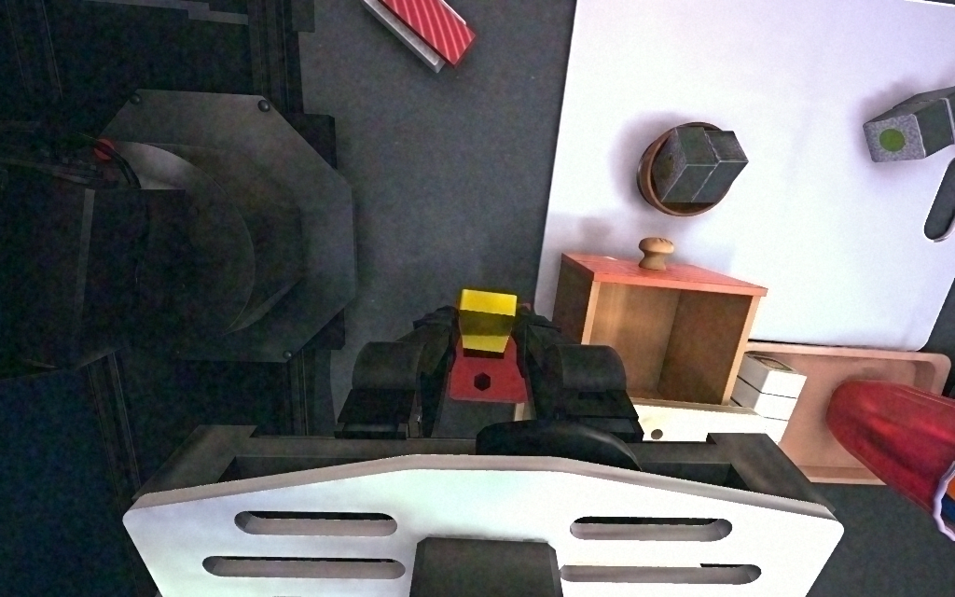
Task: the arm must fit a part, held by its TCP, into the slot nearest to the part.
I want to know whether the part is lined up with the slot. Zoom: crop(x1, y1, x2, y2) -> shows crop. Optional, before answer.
crop(420, 300, 520, 400)
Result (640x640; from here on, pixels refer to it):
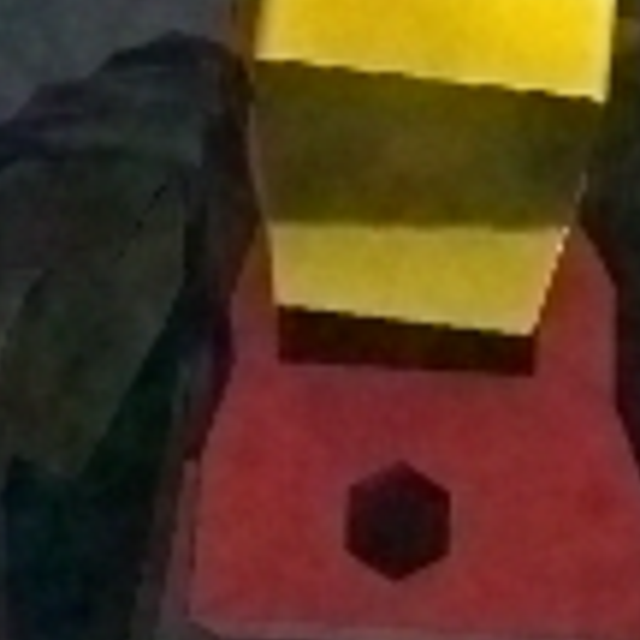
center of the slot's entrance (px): (408, 309)
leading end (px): (408, 271)
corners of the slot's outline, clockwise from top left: (282, 243), (539, 257), (535, 376), (274, 361)
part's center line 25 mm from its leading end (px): (415, 203)
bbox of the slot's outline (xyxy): [274, 243, 539, 376]
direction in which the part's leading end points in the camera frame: [-0.01, 0.34, 0.94]
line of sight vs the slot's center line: 9 deg
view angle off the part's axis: 14 deg
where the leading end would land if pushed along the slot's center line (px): (406, 311)
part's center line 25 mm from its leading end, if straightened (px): (411, 221)
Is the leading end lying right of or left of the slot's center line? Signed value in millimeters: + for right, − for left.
-0.2
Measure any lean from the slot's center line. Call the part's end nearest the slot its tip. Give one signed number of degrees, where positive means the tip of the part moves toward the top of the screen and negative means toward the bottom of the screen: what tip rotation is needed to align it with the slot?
4
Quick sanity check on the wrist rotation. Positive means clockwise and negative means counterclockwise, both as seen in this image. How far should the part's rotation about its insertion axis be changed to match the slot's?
-4°
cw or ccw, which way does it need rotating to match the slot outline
ccw
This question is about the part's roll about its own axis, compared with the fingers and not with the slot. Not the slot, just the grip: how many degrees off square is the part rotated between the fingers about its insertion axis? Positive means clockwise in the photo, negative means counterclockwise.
5°
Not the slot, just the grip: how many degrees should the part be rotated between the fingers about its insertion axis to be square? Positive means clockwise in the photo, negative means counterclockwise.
-5°
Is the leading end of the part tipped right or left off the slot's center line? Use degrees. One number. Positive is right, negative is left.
-1
